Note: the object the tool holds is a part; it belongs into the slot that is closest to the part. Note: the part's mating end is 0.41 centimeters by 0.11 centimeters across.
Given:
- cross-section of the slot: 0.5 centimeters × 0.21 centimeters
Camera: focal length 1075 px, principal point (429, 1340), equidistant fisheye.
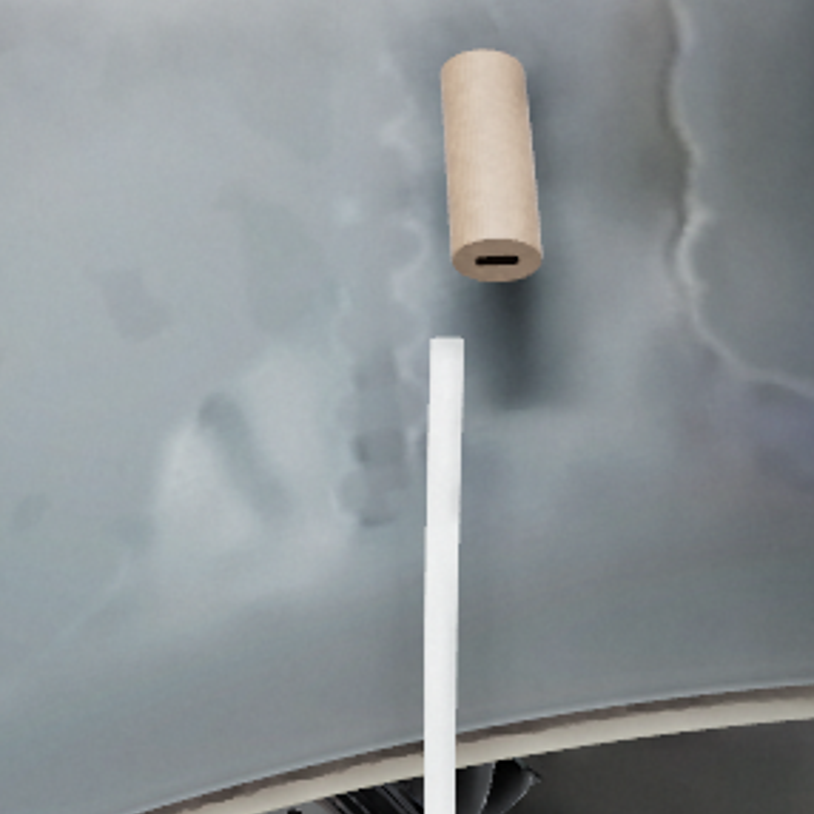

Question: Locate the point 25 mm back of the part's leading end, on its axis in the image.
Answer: (449, 544)
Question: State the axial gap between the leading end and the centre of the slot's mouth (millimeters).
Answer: 15.0
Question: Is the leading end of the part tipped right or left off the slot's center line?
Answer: Right
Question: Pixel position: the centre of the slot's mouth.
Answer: (496, 260)
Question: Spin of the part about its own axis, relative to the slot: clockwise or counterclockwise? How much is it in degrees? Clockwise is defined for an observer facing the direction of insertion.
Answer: Unclear from this view: somewhere between 20 degrees clockwise and 15 degrees counterclockwise. I'd look again from closer, or from another side.
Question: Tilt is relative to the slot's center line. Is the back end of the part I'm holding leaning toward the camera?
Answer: No.
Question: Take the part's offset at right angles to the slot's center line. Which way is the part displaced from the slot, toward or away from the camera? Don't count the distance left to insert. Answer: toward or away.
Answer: toward
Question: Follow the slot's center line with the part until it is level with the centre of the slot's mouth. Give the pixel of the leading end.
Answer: (442, 240)
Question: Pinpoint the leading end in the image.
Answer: (447, 338)
